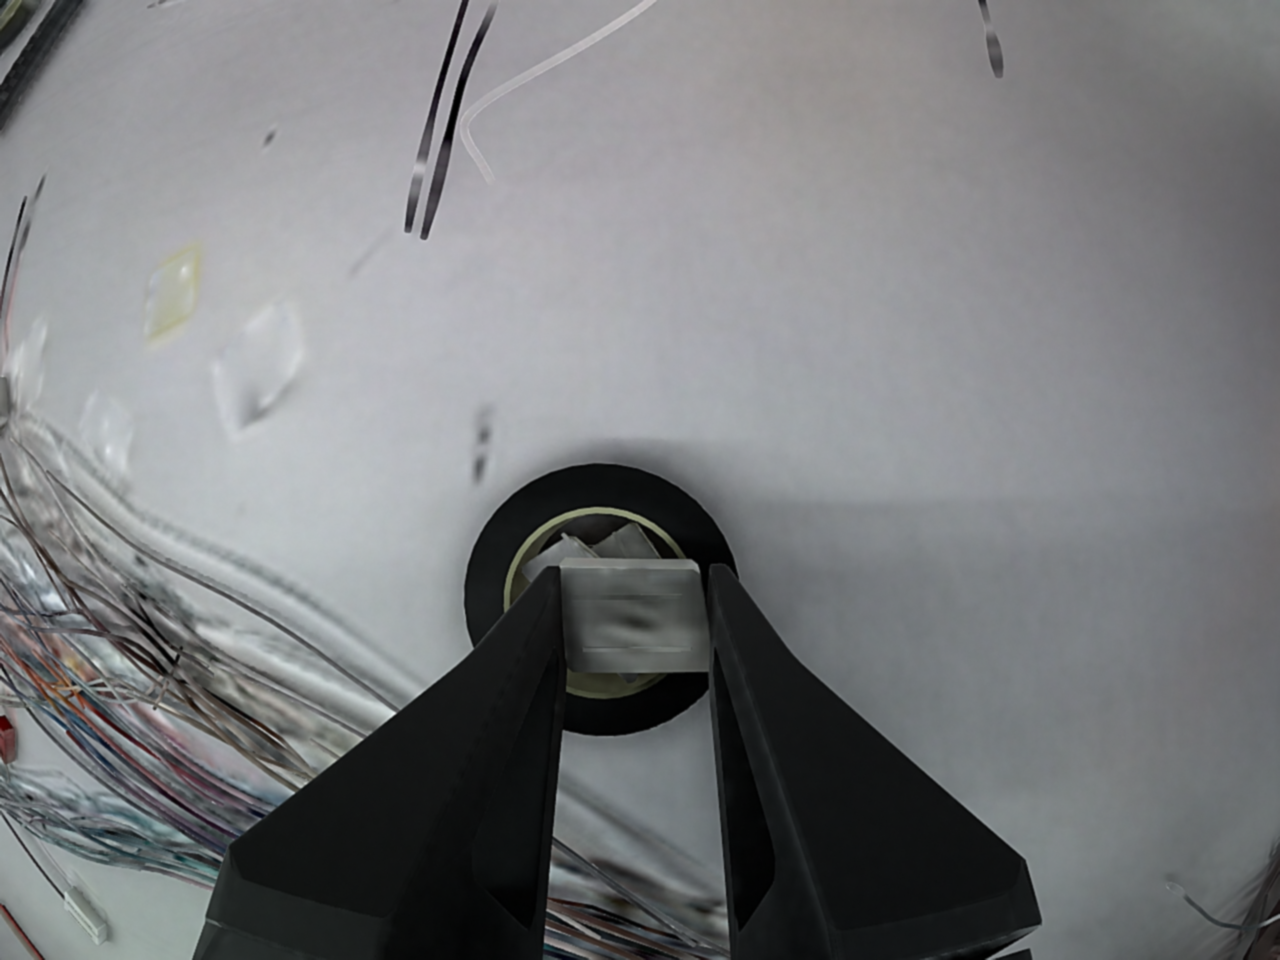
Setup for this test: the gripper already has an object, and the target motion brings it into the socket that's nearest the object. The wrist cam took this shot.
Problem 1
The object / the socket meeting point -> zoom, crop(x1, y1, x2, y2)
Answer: crop(370, 310, 870, 810)
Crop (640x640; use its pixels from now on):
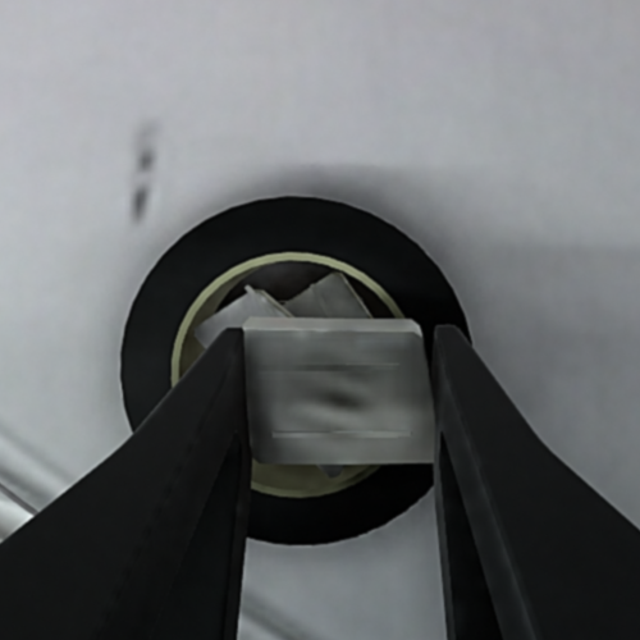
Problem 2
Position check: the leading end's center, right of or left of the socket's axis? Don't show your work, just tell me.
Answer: Right
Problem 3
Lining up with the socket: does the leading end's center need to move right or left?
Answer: Left
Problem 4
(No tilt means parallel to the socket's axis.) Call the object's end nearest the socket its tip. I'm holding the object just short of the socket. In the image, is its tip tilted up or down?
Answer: Up
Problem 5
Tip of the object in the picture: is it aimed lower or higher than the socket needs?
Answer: higher
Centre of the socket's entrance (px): x=293, y=378
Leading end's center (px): x=342, y=381
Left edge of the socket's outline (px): x=177, y=375
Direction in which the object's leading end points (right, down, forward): [0.03, -0.07, 1.00]
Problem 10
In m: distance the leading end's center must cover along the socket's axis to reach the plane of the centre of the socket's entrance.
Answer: Hard to tell from nearly end-on: about 0.0000 to 0.0070 m. A look from the side would settle it.
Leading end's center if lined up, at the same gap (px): x=291, y=382
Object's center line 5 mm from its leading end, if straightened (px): x=341, y=387
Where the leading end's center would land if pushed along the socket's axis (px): x=343, y=377
